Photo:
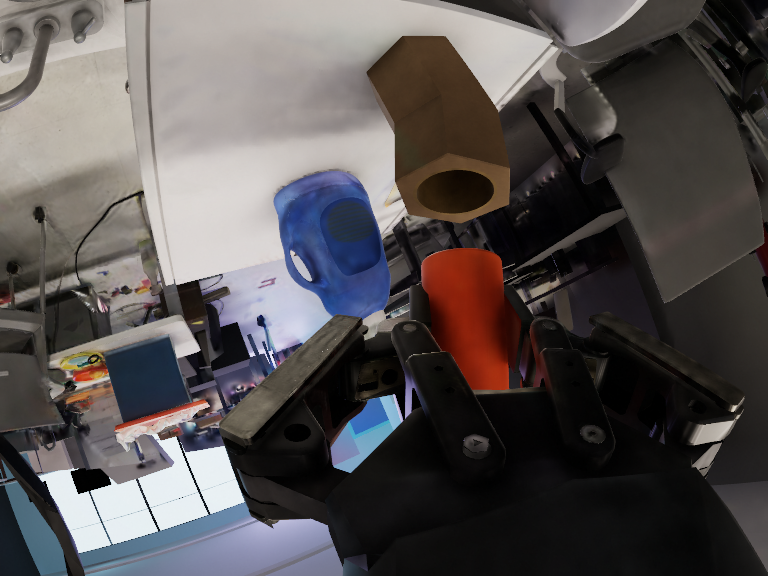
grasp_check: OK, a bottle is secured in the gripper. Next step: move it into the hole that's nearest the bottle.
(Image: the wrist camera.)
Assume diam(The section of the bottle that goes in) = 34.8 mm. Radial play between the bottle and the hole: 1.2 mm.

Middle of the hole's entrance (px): [455, 193]
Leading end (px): [461, 261]
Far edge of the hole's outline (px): [457, 213]
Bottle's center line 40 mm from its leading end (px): [465, 354]
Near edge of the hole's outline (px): [453, 170]
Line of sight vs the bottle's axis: 70 degrees
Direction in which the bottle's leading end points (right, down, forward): [0.01, -0.96, 0.28]
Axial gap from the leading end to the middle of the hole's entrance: 37 mm
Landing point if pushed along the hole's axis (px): [455, 190]
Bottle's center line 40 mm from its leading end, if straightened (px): [466, 353]
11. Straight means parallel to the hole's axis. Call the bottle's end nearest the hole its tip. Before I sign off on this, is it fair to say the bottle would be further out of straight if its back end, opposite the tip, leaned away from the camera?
Yes
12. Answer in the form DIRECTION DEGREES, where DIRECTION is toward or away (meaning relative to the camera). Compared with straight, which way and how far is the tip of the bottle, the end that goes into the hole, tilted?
toward 4
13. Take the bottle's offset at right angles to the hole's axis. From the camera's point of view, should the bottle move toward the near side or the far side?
Toward the far side.
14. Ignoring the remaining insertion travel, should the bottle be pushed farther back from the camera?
Yes.
